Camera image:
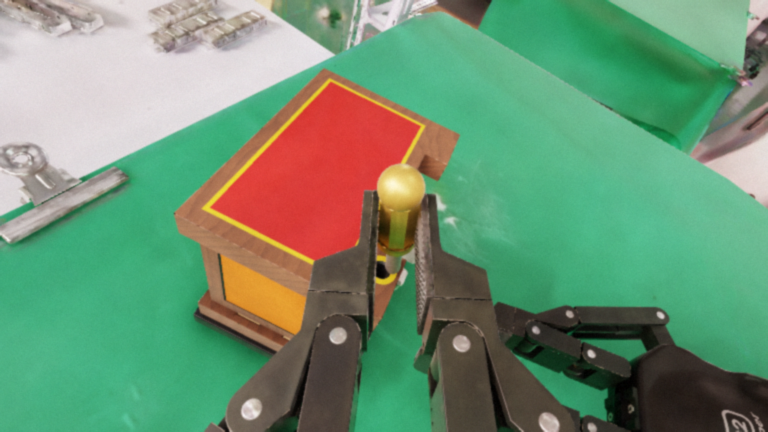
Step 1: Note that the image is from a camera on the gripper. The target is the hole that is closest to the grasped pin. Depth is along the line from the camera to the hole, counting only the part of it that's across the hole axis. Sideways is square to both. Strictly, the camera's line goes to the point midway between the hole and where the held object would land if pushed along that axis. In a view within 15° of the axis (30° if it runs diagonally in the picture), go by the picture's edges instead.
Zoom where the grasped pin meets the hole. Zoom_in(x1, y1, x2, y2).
zoom_in(350, 210, 450, 310)
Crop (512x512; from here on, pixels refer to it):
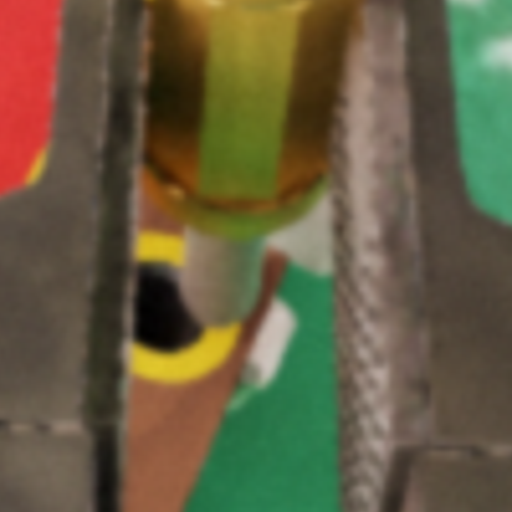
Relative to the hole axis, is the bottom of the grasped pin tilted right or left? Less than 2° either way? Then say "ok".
Right
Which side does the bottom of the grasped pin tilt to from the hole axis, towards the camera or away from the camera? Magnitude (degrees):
8° away
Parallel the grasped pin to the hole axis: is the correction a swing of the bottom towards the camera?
Yes
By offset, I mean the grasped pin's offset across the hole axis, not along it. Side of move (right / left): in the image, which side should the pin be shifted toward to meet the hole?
Left
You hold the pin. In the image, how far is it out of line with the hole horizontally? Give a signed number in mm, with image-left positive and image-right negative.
-3.9 mm
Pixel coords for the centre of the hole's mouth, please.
(160, 305)
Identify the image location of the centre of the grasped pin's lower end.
(217, 307)
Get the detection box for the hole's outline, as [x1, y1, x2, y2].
[116, 265, 204, 347]
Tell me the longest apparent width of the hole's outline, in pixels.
93
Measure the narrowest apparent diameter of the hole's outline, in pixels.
79
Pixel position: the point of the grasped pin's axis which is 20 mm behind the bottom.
(230, 180)
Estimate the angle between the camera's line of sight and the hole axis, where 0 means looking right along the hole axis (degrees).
32
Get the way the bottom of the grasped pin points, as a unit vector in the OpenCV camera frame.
[-0.03, 0.56, 0.83]
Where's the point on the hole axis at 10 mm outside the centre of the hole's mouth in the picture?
(195, 243)
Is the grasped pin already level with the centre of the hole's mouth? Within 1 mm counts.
Yes
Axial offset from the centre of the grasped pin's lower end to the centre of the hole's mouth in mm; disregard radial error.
1.0 mm
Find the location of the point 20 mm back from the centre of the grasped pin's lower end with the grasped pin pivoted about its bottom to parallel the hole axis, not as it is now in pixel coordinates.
(297, 175)
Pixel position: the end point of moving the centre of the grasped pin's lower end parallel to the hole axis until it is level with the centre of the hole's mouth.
(213, 313)
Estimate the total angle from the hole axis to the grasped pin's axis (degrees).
14
